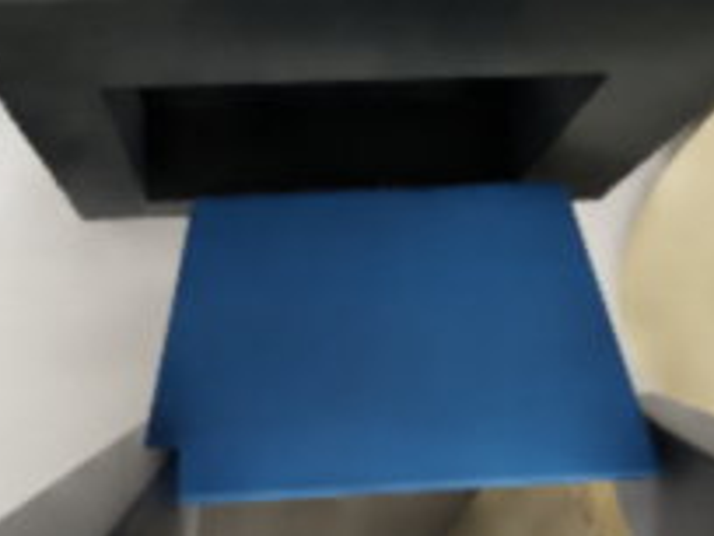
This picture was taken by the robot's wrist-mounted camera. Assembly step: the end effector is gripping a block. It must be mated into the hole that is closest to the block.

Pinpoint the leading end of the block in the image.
[369, 224]
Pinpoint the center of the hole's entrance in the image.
[344, 147]
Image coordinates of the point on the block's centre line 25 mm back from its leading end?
[382, 451]
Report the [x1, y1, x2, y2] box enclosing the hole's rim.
[99, 73, 611, 202]
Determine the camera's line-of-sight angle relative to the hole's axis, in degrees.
72 degrees
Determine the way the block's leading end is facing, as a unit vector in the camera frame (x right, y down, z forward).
[-0.05, -0.99, 0.14]
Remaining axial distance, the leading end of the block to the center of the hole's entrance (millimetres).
4.3 mm
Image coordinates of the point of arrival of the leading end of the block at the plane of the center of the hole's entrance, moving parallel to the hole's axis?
[366, 187]
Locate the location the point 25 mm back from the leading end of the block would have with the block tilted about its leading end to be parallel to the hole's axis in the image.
[384, 451]
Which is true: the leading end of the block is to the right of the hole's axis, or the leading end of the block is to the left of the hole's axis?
right
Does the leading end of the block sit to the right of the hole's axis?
yes
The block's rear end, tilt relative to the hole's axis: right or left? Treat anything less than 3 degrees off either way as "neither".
neither
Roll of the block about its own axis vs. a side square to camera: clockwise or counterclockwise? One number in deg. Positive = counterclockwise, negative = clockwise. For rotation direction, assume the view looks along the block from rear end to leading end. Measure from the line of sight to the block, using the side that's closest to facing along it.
-5
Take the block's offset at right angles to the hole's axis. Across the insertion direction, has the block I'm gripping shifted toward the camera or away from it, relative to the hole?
It has shifted away from the camera.
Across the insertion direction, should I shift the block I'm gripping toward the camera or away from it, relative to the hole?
I should shift it toward the camera.
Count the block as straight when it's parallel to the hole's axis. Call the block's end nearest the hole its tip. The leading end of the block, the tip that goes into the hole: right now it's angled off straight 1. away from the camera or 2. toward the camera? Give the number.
2
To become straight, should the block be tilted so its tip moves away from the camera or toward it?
It should be tilted so its tip moves away from the camera.
